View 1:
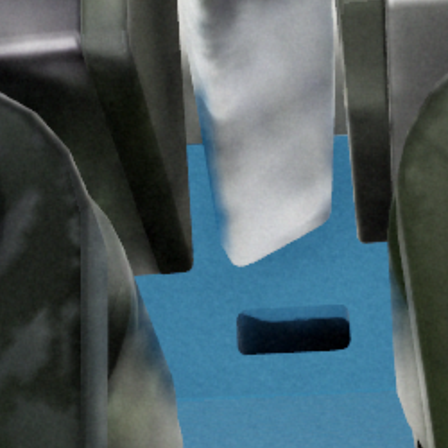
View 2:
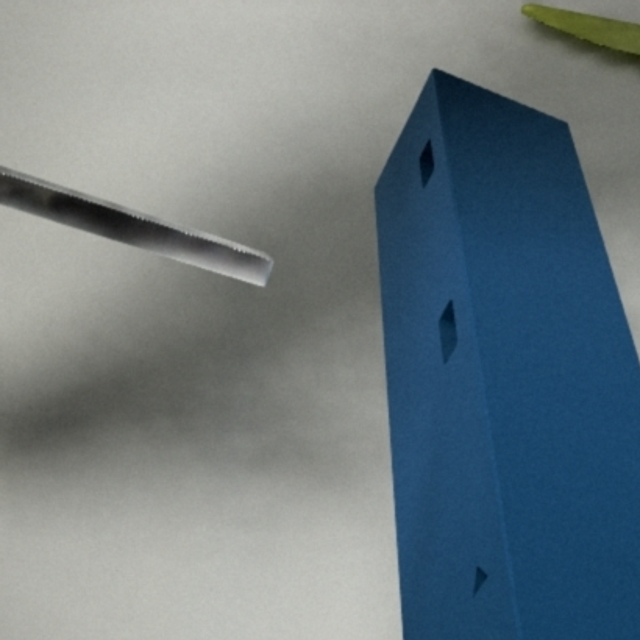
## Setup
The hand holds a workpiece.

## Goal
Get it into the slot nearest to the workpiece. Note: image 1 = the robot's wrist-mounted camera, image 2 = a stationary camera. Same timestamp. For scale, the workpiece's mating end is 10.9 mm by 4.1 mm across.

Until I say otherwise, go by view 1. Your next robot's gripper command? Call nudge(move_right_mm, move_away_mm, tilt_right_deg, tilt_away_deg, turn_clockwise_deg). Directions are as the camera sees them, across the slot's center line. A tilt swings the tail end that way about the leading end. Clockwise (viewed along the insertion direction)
nudge(0.1, 0.4, -1, -1, 27)
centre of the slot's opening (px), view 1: [293, 329]
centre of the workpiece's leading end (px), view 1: [275, 229]
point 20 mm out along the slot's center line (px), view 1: [281, 258]
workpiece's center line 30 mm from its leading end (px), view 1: [255, 72]
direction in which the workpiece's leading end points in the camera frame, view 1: [0.07, 0.54, 0.84]
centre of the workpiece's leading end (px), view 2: [268, 270]
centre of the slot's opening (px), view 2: [447, 331]
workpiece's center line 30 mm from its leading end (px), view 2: [48, 199]
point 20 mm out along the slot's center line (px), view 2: [321, 290]
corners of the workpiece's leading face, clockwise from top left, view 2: [268, 252], [277, 262], [267, 289], [259, 278]
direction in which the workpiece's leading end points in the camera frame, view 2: [0.87, 0.28, 0.39]
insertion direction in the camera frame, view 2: [0.87, 0.29, 0.41]
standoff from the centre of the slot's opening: 28 mm
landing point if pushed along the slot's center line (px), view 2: [448, 330]
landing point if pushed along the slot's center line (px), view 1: [292, 333]
